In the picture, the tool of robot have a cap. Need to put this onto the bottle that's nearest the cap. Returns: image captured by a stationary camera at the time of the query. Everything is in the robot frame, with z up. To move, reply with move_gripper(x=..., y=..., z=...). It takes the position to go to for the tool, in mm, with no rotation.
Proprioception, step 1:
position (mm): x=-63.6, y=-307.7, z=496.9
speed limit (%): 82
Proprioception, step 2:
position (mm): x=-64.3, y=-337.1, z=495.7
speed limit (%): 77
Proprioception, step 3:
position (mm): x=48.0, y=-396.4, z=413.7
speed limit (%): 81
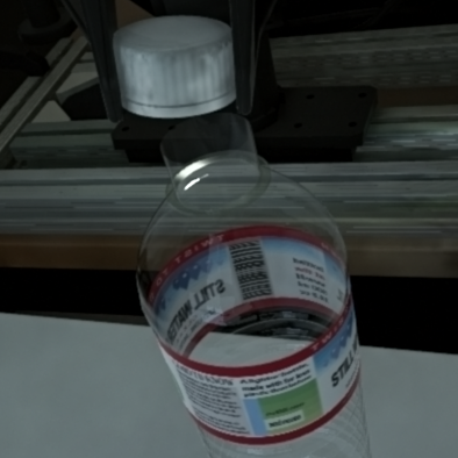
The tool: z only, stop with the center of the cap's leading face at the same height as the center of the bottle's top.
move_gripper(x=48.0, y=-396.4, z=383.8)
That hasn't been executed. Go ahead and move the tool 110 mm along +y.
move_gripper(x=48.0, y=-286.4, z=413.7)
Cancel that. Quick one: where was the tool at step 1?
x=-63.6, y=-307.7, z=496.9
